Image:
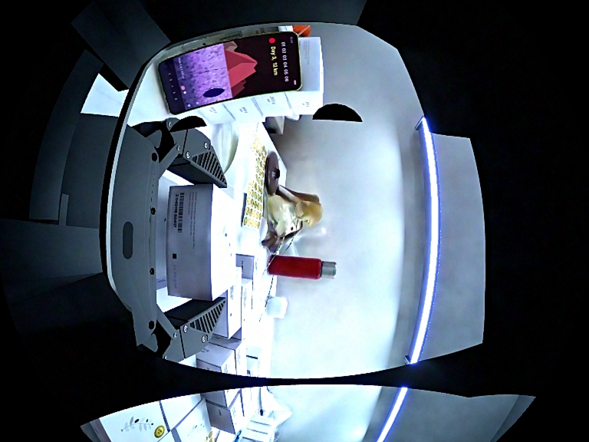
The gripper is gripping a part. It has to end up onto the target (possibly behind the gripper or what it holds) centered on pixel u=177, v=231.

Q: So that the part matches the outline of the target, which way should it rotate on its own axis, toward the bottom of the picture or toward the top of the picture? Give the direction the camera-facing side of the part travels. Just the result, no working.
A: Up

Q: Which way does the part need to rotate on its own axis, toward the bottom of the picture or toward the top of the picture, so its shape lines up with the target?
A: Up

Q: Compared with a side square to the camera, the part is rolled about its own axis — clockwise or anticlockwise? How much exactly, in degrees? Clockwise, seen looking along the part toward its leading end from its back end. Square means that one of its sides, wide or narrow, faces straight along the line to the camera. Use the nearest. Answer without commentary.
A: 0°

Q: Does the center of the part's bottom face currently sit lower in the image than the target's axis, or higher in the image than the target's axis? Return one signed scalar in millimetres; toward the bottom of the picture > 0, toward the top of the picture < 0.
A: +10.0

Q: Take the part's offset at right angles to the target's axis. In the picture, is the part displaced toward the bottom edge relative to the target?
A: Yes

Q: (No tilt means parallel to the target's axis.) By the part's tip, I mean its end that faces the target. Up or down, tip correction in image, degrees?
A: Up 5°

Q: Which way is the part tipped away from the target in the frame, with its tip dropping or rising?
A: dropping

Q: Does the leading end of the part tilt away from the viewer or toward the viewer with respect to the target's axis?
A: Toward

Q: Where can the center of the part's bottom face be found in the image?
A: (186, 241)

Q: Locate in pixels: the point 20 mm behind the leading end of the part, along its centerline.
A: (202, 241)

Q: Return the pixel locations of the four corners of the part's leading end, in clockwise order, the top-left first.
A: (169, 186), (203, 202), (202, 280), (167, 295)

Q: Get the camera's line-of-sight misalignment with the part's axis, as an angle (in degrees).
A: 62°

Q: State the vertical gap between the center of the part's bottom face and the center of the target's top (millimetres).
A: 14.5 mm

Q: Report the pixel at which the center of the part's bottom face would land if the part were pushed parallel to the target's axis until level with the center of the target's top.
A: (177, 239)

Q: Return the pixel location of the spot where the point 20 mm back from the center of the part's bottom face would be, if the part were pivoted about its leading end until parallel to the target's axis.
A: (201, 243)
